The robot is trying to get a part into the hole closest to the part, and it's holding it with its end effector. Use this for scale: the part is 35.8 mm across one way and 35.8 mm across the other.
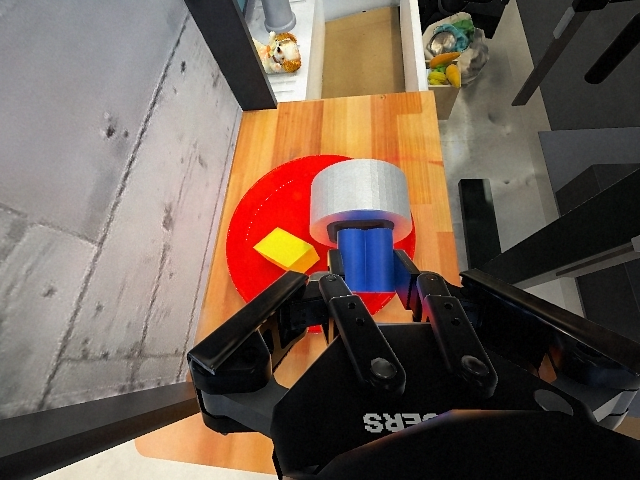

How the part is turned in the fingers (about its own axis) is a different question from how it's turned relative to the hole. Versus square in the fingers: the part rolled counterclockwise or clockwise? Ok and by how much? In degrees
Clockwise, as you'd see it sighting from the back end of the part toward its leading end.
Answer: Counterclockwise, 6°

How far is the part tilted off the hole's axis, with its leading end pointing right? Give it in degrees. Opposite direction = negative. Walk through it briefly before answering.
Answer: Leading end at (363, 234)
30 mm back along its center line: (364, 278)
If it were straight, that would be at (365, 277)
The difference has a component of 0.8 px left
At about 1.54 px/mm, that's 0.8 / 1.54 = 0.5 mm
Its back end leans asin(0.5 / 30) = 1° that way, so its leading end points right
Answer: +1

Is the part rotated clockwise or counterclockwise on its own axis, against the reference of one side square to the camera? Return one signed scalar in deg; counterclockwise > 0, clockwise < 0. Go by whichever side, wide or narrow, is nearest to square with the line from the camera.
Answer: -4

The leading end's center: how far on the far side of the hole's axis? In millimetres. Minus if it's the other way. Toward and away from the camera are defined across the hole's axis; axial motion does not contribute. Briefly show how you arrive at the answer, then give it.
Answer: Leading end at (363, 234), hole at (359, 233)
Gap along the axis ≈ 4.7 mm
Pushed straight in, it lands at (363, 228)
Its miss has a component of 4.9 px closer to the camera
Scale that way ≈ 0.55 px/mm
Offset = 4.9 / 0.55 = 8.9 mm
Answer: -8.9

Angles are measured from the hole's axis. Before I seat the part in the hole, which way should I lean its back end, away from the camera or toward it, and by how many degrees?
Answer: Toward the camera, by 9 degrees.

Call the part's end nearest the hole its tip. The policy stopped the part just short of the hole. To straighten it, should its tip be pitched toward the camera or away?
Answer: Its tip should be pitched away from the camera.

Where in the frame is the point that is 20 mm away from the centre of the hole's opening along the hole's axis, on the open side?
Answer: (360, 259)

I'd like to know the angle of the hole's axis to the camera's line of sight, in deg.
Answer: 68°
